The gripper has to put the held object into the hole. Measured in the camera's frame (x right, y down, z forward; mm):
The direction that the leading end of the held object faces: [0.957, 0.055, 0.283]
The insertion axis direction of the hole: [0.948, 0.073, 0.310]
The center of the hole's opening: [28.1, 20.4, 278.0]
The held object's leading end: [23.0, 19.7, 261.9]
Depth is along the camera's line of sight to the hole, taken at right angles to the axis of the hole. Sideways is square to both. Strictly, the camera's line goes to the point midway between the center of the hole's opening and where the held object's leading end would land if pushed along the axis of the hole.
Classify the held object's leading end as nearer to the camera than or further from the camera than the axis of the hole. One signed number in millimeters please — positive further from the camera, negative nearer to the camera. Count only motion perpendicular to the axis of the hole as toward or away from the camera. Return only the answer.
-13.8

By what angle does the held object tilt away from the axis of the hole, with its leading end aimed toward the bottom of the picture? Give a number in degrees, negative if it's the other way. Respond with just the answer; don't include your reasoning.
-1

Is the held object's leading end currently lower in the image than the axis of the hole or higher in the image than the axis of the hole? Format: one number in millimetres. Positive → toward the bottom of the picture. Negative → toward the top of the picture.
0.7

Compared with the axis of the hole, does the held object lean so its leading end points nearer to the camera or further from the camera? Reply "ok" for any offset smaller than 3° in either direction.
ok
